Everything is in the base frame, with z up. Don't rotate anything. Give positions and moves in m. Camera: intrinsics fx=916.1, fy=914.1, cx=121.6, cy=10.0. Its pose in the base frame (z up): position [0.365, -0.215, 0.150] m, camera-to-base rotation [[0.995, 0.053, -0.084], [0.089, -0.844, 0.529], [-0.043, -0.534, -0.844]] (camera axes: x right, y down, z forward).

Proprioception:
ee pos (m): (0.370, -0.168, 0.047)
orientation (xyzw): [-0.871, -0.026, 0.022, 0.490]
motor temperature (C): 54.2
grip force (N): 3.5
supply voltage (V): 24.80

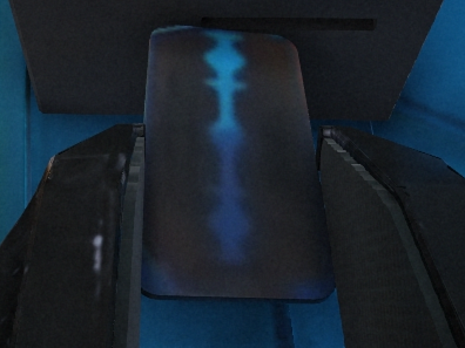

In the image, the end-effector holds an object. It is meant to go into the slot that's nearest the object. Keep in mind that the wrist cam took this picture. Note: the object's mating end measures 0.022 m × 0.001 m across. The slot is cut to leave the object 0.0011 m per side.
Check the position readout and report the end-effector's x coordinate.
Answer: 0.370 m
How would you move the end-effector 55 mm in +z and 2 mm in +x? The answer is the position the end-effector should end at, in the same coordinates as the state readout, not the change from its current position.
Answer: (0.372, -0.168, 0.102)
